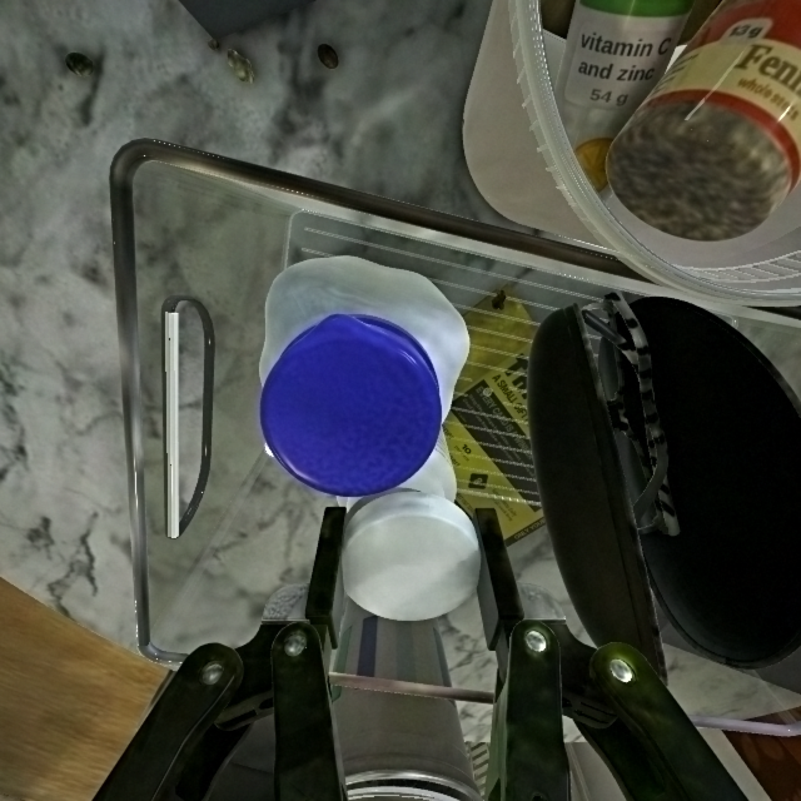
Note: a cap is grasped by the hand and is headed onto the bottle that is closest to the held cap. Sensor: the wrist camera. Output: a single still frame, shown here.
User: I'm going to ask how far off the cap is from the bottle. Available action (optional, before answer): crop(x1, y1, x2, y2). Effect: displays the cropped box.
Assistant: crop(290, 430, 550, 690)
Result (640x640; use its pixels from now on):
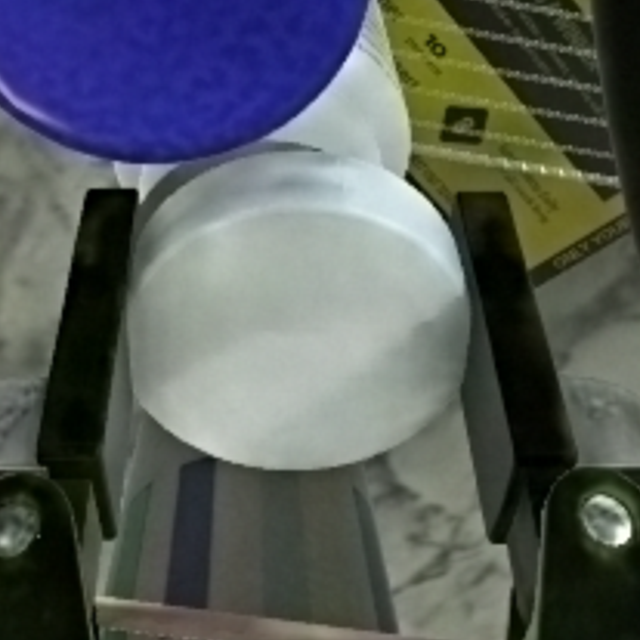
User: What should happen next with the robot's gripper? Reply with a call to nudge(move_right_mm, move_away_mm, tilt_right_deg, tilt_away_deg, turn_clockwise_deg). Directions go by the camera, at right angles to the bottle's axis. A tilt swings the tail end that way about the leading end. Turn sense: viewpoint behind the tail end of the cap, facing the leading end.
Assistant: nudge(-4.4, 3.5, 1, 0, 0)
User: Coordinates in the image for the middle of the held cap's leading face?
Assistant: [294, 285]
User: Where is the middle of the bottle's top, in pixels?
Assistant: [263, 250]
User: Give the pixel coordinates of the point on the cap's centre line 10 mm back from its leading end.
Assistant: [297, 341]
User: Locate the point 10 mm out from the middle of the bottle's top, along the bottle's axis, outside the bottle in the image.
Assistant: [264, 299]
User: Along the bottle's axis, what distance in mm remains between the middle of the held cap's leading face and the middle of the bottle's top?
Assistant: 11.2 mm
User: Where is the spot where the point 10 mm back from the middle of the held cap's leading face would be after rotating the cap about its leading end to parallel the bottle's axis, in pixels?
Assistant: [298, 341]
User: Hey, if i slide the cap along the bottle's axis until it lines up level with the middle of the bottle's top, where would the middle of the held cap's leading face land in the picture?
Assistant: [291, 230]
